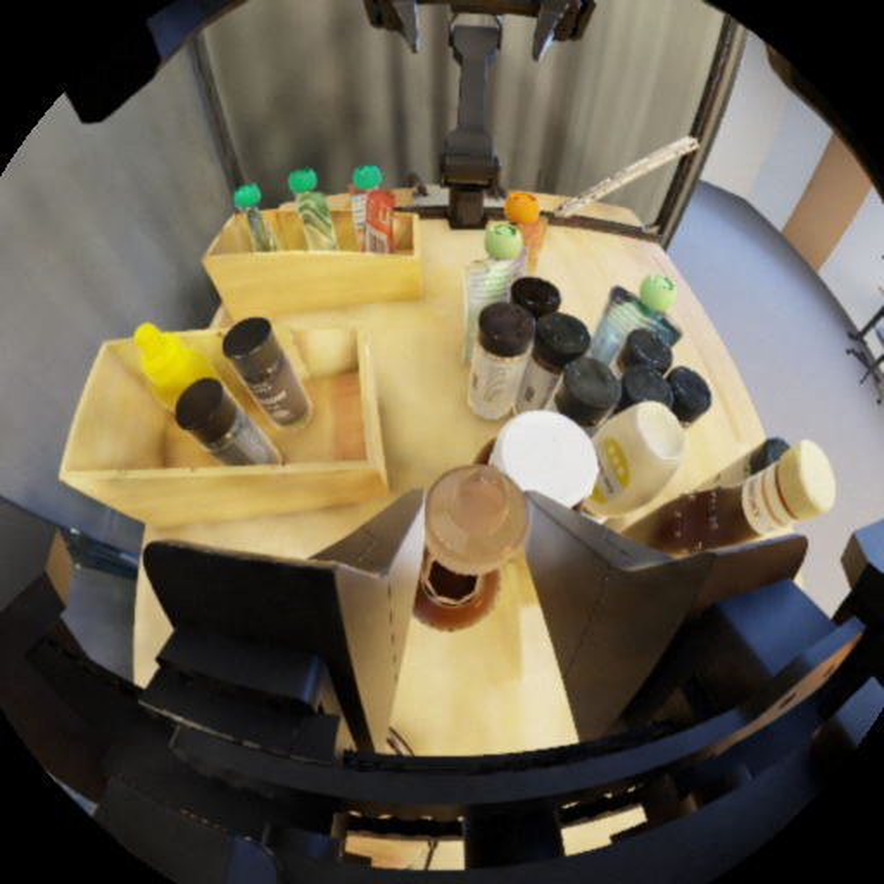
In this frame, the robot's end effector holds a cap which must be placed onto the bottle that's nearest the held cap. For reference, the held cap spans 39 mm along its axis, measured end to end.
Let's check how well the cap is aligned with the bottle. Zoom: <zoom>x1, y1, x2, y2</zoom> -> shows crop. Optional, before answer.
<zoom>380, 430, 600, 650</zoom>
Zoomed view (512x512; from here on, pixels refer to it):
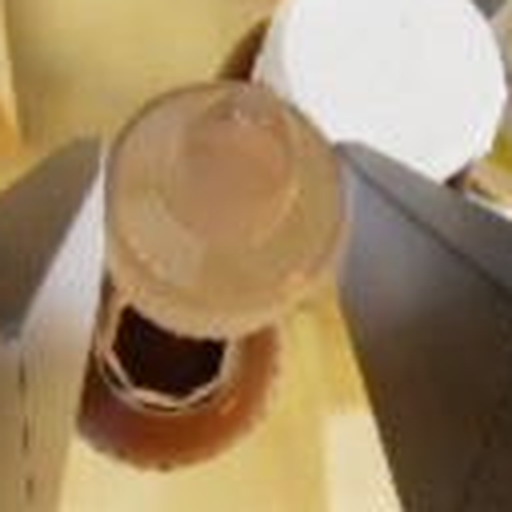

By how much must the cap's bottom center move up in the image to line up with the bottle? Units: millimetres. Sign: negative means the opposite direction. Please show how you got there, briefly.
Bottom at (211, 230), bottle at (173, 335)
Gap along the axis ≈ 31.0 mm
Pushed straight on, it lands at (195, 270)
Its miss has a component of 64.7 px up in the image
Scale that way ≈ 5.76 px/mm
Offset = 64.7 / 5.76 = 11.2 mm
So: -11.2

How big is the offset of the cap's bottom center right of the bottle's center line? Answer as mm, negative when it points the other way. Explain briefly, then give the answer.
Bottom at (211, 230), bottle at (173, 335)
Gap along the axis ≈ 31.0 mm
Pushed straight on, it lands at (195, 270)
Its miss has a component of 22.4 px right
Scale that way ≈ 5.86 px/mm
Offset = 22.4 / 5.86 = 3.8 mm
So: 3.8

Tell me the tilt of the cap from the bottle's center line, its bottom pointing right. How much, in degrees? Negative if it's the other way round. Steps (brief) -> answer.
Bottom at (211, 230)
30 mm back along its center line: (243, 140)
If it were straight, that would be at (238, 165)
The difference has a component of 6.5 px right
At about 9.62 px/mm, that's 6.5 / 9.62 = 0.7 mm
Its top leans asin(0.7 / 30) = 1° that way, so its bottom points left
So: -1

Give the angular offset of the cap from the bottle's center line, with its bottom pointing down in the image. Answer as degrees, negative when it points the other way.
5

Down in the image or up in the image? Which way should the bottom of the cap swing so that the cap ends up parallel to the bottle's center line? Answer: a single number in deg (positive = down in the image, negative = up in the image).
-5
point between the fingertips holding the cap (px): (199, 177)
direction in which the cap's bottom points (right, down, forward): [-0.03, 0.53, 0.85]
